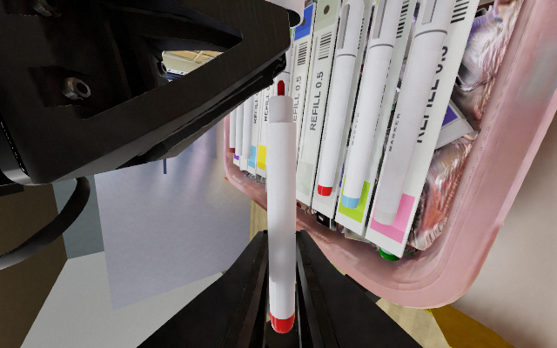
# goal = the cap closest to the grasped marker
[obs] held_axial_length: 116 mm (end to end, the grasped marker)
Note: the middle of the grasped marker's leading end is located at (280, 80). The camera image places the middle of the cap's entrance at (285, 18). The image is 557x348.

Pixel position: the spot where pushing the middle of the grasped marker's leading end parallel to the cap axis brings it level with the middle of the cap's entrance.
(284, 27)

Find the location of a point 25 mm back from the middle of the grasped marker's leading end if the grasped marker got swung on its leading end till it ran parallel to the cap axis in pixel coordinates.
(276, 140)

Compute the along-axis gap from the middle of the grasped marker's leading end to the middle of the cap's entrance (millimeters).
19.4

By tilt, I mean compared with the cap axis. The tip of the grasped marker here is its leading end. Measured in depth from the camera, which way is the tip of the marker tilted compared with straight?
Away from the camera

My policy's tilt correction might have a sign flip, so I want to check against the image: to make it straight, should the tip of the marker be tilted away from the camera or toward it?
The tip should be tilted toward the camera.

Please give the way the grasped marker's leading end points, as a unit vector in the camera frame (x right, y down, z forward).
[-0.01, -0.99, -0.15]

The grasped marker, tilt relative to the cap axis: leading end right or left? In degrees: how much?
5 degrees left

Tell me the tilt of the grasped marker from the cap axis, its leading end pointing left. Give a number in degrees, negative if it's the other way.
+5

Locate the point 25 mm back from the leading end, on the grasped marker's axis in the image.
(281, 140)

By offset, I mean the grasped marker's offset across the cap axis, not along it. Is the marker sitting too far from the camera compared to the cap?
Yes

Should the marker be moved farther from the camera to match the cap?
No
